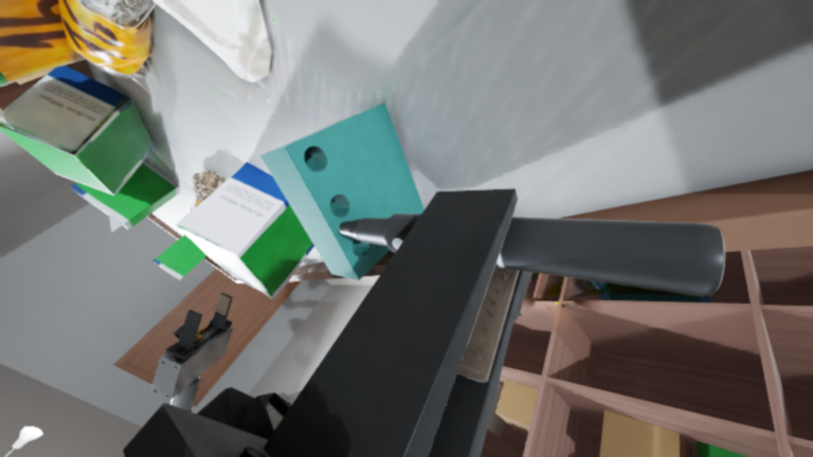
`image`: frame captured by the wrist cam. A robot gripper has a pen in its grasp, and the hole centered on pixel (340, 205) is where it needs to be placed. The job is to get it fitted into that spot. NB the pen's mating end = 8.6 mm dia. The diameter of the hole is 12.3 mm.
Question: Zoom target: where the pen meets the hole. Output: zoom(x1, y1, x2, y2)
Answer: zoom(250, 170, 380, 300)
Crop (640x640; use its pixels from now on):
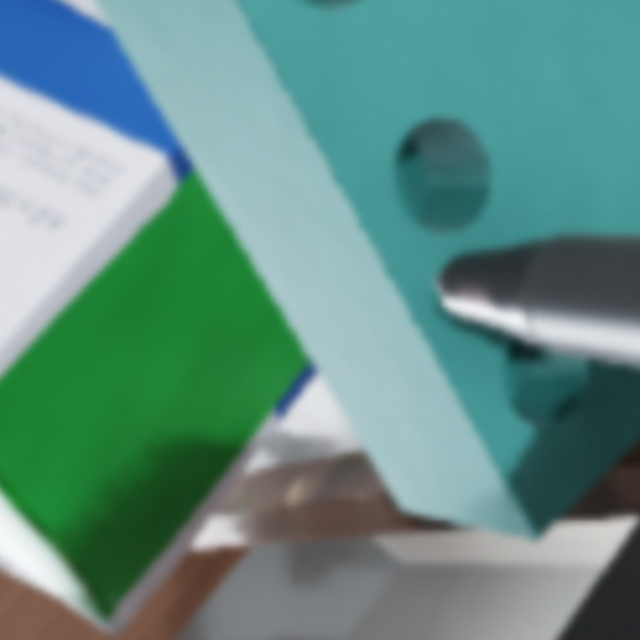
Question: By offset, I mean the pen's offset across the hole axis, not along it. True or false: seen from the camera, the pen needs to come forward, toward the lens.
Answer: False
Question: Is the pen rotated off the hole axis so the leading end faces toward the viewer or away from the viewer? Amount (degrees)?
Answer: 4° toward
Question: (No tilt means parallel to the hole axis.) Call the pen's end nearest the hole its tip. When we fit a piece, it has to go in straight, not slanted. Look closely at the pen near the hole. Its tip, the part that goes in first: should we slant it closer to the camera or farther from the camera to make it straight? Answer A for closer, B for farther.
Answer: B
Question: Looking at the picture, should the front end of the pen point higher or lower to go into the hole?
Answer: lower
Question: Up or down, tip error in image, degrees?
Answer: Up 2°
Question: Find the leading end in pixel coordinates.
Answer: x=441, y=282
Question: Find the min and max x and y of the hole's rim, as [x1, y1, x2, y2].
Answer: [394, 117, 491, 233]
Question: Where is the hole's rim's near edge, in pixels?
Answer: x=394, y=174
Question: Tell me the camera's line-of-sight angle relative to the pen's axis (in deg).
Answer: 39
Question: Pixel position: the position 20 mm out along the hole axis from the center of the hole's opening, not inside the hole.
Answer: x=567, y=169
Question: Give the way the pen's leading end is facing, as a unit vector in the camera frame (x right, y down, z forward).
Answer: [-0.79, -0.06, 0.61]
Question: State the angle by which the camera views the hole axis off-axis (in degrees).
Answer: 36
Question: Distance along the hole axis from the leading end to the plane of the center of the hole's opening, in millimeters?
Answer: 10 mm
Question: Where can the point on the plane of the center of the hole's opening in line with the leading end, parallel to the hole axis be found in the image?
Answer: x=381, y=279
